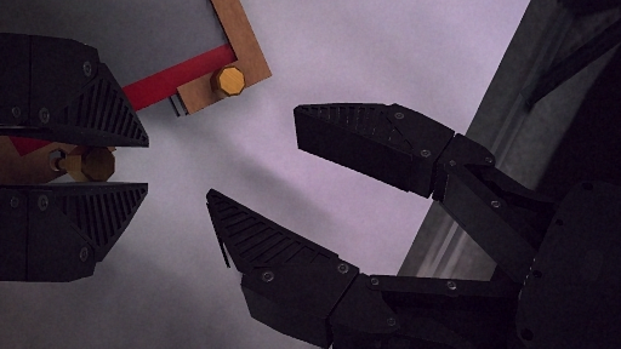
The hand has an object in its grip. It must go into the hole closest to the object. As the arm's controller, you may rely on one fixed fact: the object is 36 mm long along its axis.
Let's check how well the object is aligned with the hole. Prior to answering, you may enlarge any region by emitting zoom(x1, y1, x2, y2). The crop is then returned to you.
zoom(0, 110, 130, 240)
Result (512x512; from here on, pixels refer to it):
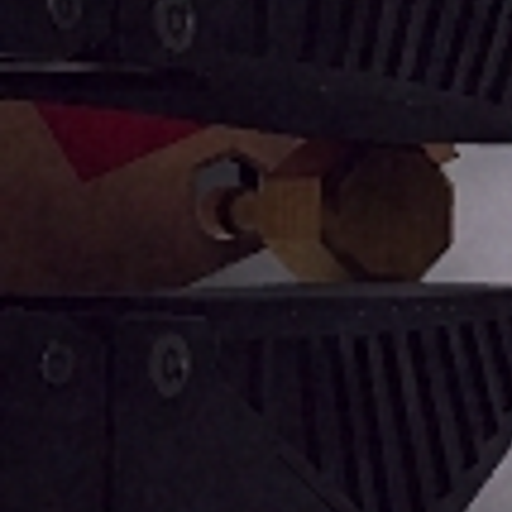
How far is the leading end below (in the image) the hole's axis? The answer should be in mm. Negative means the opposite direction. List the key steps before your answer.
Leading end at (206, 212), hole at (232, 191)
Gap along the axis ≈ 4.3 mm
Pushed straight in, it lands at (204, 211)
Its miss has a component of 19.5 px toward the bottom of the picture
Scale that way ≈ 8.71 px/mm
Offset = 19.5 / 8.71 = 2.2 mm
Answer: 2.2
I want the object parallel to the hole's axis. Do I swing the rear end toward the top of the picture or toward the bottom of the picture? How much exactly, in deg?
1° down
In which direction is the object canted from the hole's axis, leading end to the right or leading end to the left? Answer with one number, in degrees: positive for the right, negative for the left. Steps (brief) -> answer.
Leading end at (206, 212)
30 mm back along its center line: (359, 212)
If it were straight, that would be at (221, 222)
The difference has a component of 140.8 px to the right
At about 10.81 px/mm, that's 140.8 / 10.81 = 13.0 mm
Its rear end leans asin(13.0 / 30) = 26° that way, so its leading end points to the left
Answer: -26
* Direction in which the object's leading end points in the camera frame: [-0.82, -0.01, 0.57]
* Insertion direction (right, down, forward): [-0.49, -0.05, 0.87]
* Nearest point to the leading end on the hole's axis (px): (234, 192)
